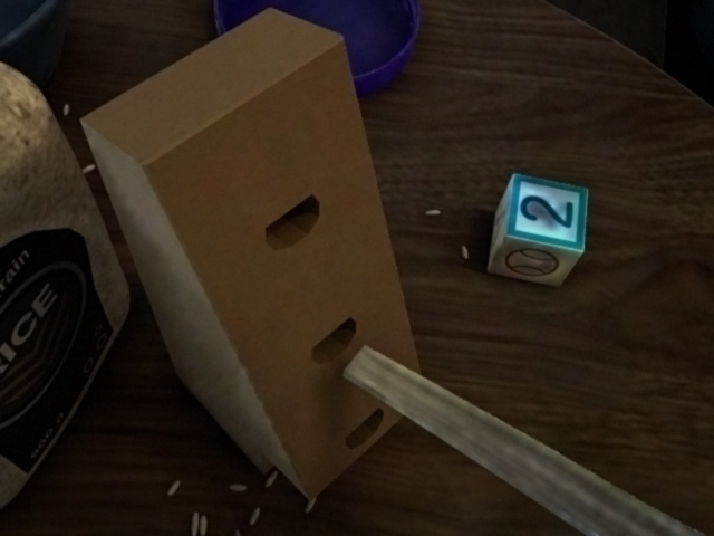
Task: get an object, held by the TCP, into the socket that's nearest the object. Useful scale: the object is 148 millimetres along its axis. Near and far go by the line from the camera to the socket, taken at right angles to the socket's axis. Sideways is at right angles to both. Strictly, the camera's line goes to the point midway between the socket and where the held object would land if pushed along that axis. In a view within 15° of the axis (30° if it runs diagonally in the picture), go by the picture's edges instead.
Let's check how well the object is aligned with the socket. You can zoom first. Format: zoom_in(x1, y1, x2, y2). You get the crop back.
zoom_in(280, 260, 490, 470)
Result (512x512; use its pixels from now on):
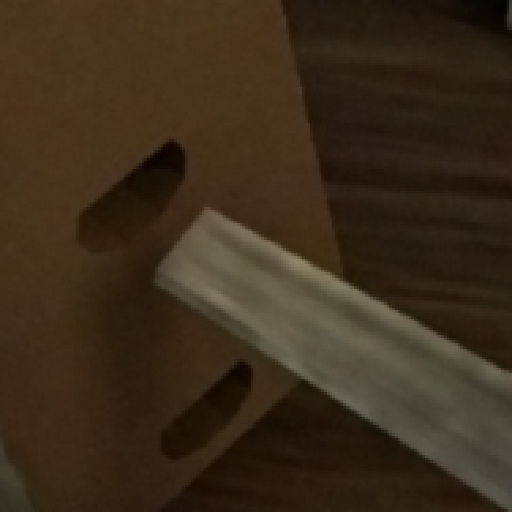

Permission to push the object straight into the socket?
No. Swing the object's tail end 7 deg toward the bottom of the picture and 14 deg to the near side, pivoting on its leading end. Then guide it straight in.
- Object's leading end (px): (182, 246)
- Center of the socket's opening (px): (135, 203)
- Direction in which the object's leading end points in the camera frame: [-0.81, -0.43, 0.39]
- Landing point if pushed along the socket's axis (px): (132, 207)
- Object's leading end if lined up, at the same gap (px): (184, 242)
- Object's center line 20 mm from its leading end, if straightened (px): (320, 353)
